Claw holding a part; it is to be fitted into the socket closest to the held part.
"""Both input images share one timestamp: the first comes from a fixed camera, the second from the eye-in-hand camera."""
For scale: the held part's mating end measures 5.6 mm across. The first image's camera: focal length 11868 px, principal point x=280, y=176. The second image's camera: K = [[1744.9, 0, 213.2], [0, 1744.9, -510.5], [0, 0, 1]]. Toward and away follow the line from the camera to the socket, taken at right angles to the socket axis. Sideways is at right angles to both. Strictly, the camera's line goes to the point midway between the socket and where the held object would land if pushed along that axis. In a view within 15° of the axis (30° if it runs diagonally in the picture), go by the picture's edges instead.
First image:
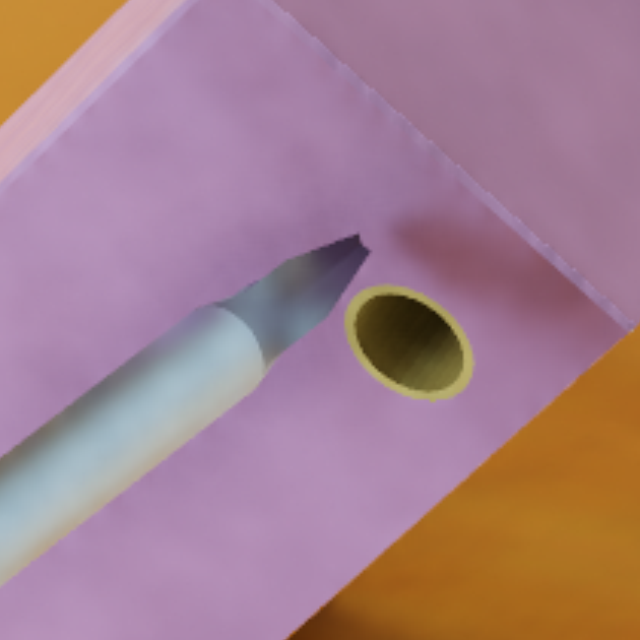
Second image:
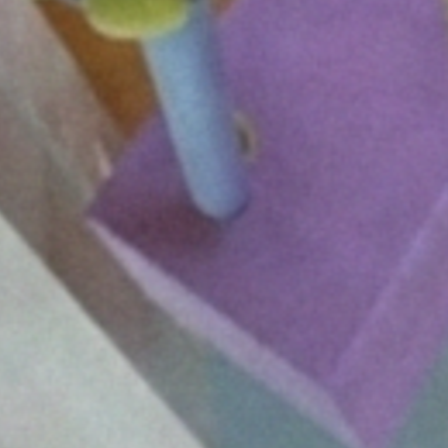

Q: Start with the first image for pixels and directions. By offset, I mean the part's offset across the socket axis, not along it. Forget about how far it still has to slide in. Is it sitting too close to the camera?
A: Yes

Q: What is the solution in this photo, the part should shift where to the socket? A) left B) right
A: B

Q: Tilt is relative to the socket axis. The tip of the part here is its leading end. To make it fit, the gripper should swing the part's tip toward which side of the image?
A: Left

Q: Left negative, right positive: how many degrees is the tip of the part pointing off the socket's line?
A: 11.1°

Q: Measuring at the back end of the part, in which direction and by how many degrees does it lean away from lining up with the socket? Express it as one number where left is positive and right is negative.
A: +11.1°
